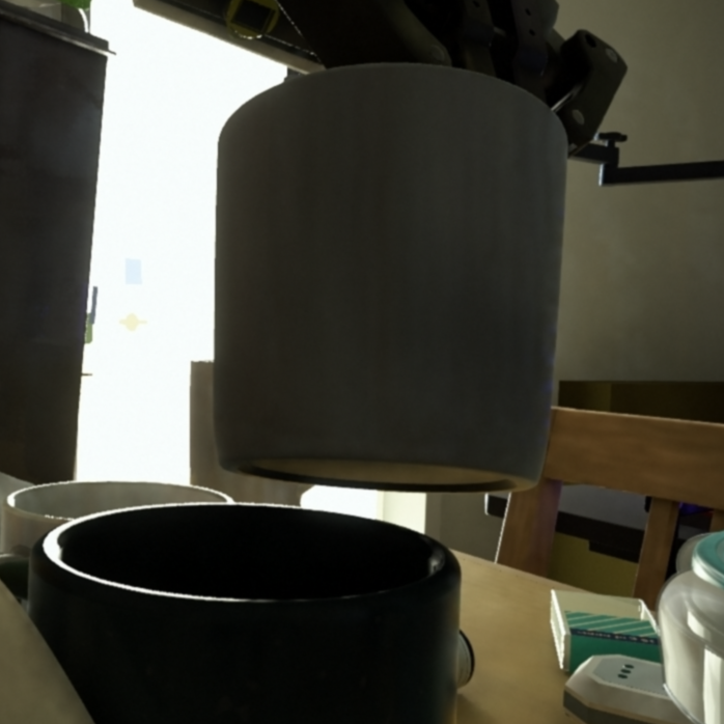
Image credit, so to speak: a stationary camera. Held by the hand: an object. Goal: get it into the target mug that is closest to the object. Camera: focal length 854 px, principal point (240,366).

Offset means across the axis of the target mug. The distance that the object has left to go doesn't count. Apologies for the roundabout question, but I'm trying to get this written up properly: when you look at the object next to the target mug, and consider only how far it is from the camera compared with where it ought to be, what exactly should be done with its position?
Move it closer to the camera

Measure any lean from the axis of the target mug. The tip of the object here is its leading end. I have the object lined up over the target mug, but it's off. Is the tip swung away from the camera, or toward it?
Toward the camera.

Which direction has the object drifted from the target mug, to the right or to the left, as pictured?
It has drifted to the right.

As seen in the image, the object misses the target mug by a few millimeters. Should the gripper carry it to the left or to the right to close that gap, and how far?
To the left, 29.2 mm
